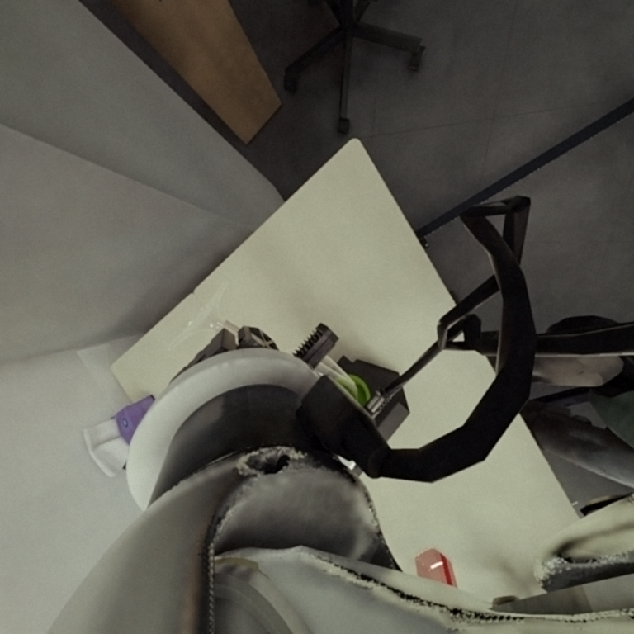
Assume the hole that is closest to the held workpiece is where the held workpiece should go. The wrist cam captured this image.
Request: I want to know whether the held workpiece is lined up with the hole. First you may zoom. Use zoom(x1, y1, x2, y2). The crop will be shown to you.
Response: zoom(170, 260, 420, 510)
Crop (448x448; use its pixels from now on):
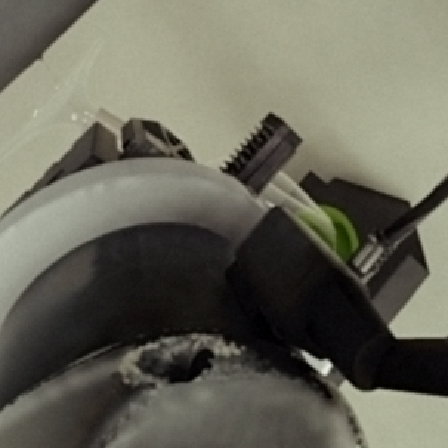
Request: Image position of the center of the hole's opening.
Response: [309, 255]
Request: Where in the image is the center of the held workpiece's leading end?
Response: [301, 250]
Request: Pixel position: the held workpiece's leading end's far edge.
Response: [278, 235]
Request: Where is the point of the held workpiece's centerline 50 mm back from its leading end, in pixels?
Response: [248, 217]
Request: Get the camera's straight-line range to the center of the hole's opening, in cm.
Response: 25.9 cm
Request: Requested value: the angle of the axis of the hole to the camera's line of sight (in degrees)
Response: 36 degrees
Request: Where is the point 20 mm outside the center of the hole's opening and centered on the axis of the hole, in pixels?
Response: [293, 245]
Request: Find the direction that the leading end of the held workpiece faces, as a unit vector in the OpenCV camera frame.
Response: [0.70, 0.58, 0.41]
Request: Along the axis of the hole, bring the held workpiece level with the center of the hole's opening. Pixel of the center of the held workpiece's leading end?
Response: [308, 255]
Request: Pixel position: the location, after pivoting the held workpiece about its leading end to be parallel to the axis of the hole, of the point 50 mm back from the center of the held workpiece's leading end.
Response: [256, 221]
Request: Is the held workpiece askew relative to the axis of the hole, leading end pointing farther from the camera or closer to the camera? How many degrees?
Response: closer, 10 degrees
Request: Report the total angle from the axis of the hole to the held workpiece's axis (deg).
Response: 10 degrees
